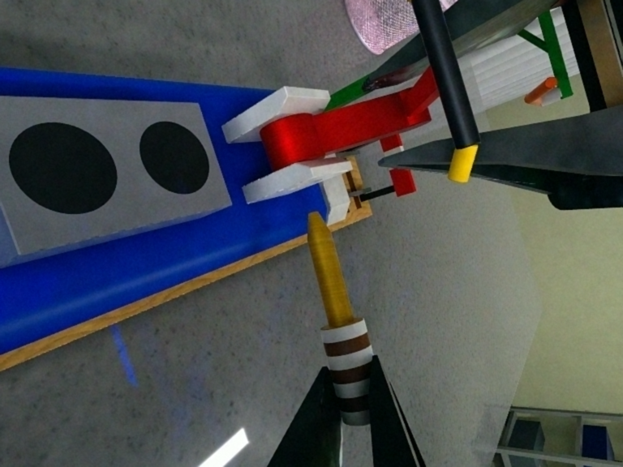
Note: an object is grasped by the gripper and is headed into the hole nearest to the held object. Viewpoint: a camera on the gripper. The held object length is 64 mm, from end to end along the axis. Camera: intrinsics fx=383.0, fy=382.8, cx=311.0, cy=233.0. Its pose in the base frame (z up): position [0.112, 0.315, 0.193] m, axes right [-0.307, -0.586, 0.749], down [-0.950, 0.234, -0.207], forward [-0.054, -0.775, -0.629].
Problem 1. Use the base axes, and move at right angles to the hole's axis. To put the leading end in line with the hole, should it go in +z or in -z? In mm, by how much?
-z, 1 mm
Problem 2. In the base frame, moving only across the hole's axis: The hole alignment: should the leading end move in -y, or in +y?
-y
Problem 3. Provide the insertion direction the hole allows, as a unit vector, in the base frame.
[1.00, 0.00, 0.02]
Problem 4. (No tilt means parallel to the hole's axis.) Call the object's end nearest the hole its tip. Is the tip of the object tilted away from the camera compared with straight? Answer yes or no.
yes
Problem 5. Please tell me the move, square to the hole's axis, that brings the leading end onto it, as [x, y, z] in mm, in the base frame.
[0.0, -1.9, -0.9]
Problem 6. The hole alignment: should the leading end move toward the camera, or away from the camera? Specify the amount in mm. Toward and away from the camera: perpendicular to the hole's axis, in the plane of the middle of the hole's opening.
Can't tell exactly from this view: somewhere between 7 mm toward and 16 mm away. I'd look again from closer, or from another side.
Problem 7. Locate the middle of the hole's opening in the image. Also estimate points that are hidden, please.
[305, 184]
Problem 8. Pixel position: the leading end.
[313, 212]
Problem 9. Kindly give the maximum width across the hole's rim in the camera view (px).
31 px
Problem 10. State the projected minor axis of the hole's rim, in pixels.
2 px
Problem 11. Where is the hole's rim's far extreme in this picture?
[306, 184]
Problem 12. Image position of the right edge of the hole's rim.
[321, 179]
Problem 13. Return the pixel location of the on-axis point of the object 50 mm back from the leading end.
[353, 370]
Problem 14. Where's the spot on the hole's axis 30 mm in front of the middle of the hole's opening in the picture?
[332, 272]
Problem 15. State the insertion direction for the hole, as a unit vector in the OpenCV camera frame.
[-0.29, -0.95, -0.07]
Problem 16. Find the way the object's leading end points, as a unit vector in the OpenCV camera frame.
[-0.25, -0.96, 0.12]
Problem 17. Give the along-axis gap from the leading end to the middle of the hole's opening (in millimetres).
9 mm
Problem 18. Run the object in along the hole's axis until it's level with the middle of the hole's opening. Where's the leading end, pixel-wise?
[304, 184]
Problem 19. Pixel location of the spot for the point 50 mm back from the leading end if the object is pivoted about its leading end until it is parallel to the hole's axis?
[357, 359]
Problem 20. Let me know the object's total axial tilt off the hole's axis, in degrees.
11°
